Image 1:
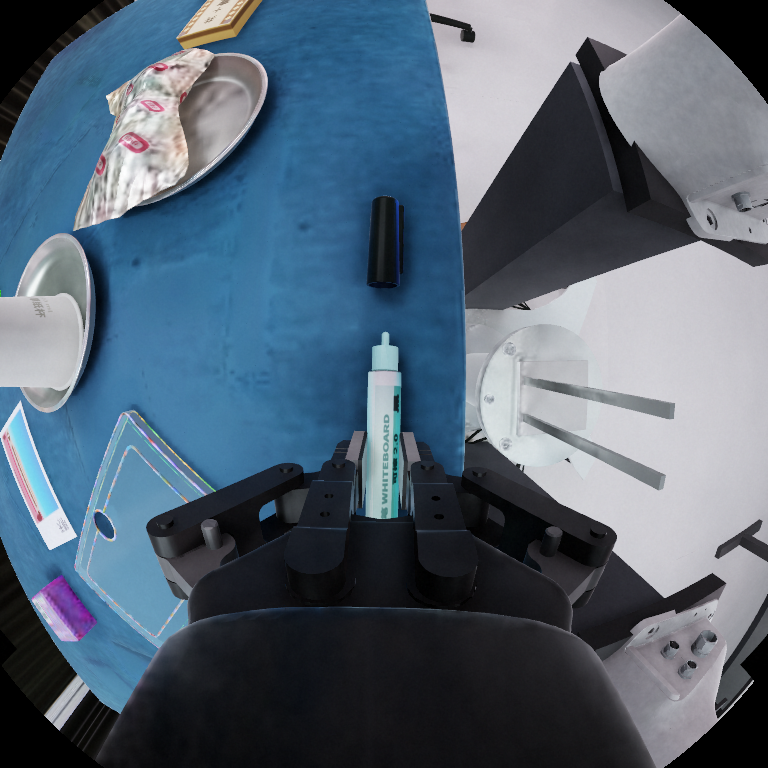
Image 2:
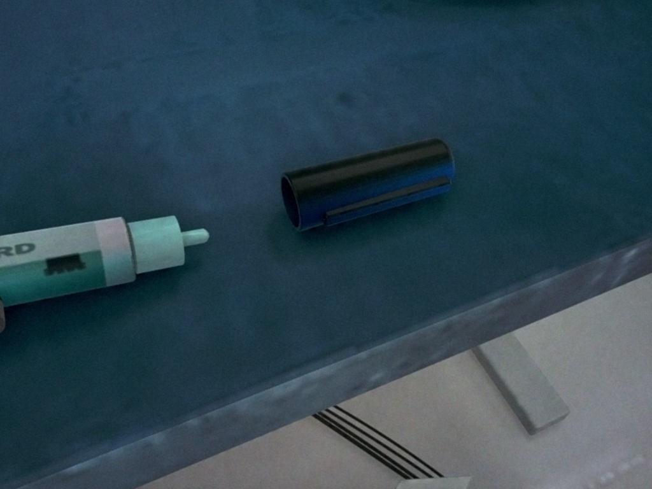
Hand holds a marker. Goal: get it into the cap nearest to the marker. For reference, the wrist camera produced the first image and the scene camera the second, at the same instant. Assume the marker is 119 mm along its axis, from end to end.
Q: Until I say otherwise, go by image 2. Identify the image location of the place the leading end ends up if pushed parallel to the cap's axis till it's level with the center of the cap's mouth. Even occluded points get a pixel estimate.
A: (292, 211)
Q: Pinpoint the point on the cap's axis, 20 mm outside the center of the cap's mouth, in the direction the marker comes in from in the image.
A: (216, 222)
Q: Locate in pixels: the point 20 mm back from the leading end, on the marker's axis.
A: (128, 249)
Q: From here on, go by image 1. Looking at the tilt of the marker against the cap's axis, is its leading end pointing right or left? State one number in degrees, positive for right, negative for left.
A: 0
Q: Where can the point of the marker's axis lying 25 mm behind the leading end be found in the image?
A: (384, 382)
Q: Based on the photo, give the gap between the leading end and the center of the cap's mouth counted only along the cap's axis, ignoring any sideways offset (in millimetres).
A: 22.8
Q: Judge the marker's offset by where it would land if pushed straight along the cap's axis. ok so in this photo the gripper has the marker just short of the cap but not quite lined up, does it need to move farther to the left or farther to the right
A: farther to the left
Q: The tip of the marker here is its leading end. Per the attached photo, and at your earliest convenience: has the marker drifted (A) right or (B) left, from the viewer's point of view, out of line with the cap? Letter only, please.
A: A
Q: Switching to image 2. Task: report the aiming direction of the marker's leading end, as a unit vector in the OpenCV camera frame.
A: [0.91, -0.18, 0.38]
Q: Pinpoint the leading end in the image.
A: (208, 234)
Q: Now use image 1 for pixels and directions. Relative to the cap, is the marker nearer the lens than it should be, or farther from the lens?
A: Farther
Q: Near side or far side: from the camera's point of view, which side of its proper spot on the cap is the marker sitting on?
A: Far side
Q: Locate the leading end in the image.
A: (385, 331)
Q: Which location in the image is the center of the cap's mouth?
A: (383, 285)
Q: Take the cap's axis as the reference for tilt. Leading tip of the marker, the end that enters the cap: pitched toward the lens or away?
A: Away
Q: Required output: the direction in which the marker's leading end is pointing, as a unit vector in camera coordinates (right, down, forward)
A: [0.02, -1.00, 0.06]
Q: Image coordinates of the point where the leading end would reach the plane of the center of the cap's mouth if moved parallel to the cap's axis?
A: (386, 286)
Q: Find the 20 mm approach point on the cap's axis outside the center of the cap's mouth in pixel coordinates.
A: (382, 325)
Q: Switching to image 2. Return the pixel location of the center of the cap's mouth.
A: (290, 202)
